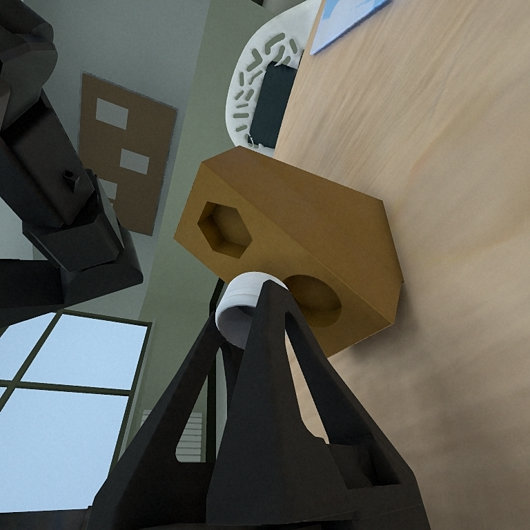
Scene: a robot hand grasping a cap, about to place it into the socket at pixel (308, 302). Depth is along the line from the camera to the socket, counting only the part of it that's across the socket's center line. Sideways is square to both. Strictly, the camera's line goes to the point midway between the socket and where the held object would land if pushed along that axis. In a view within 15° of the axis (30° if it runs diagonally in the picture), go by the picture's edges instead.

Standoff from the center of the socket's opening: 16 mm
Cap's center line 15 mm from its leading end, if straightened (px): [244, 316]
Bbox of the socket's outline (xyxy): [278, 274, 341, 327]
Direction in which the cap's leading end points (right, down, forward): [0.21, -0.57, 0.80]
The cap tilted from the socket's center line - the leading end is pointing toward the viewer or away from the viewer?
Away
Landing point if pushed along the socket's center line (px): [274, 277]
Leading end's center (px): [260, 296]
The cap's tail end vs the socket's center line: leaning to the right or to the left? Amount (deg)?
14 deg right
